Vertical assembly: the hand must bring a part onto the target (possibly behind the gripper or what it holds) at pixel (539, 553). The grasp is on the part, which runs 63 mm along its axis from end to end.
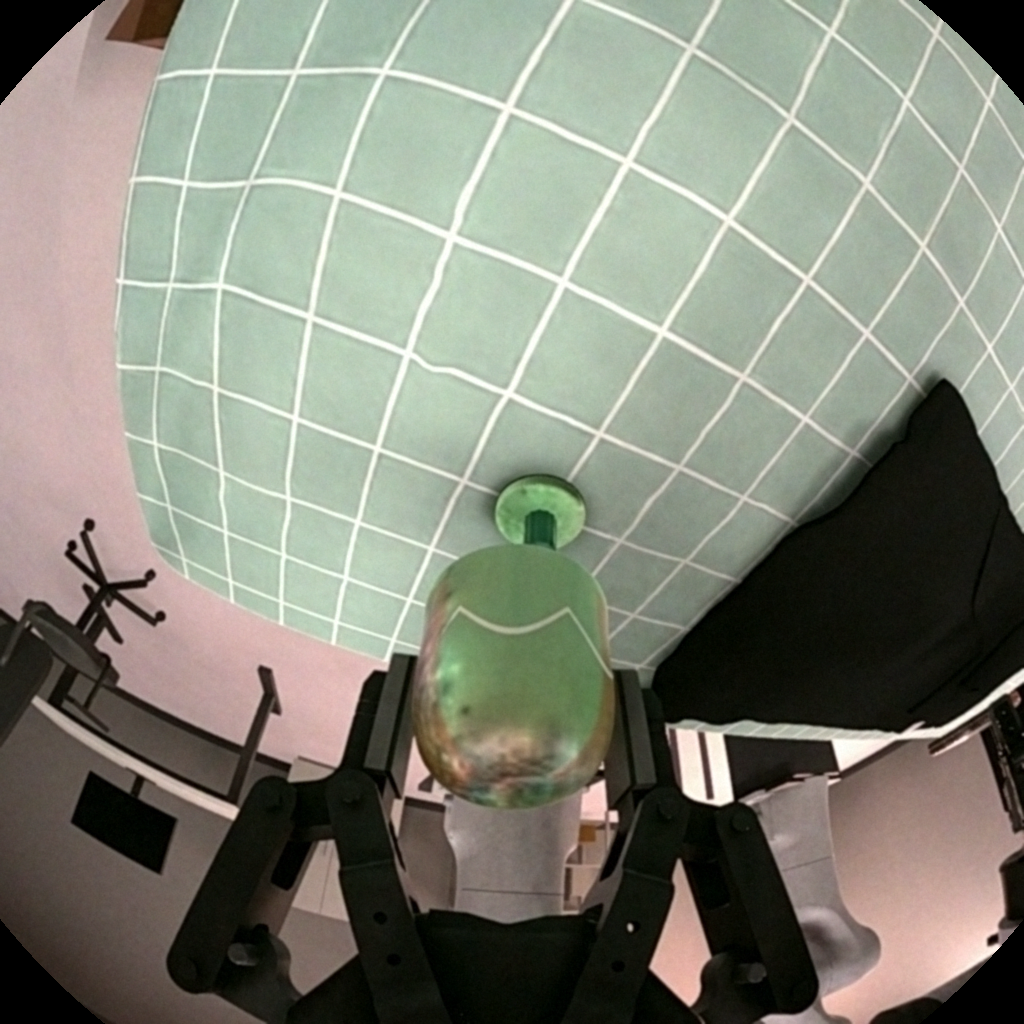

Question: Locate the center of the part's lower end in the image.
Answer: (516, 620)

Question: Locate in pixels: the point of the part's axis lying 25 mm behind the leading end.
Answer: (514, 675)

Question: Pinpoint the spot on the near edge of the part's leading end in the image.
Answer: (517, 541)

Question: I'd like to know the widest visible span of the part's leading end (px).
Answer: 182

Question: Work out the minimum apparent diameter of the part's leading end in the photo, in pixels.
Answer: 138

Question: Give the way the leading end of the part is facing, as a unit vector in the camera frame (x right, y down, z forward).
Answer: [0.02, -0.45, 0.89]

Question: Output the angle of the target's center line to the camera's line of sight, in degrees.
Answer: 45

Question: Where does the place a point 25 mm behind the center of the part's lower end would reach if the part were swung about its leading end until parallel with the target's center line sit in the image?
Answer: (511, 686)

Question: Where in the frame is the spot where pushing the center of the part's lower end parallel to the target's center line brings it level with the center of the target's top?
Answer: (521, 545)

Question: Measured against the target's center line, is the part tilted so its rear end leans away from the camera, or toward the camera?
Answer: toward

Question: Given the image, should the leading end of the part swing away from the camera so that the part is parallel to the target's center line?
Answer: no

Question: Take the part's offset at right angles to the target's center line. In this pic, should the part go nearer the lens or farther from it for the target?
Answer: Farther

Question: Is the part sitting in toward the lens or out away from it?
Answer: in
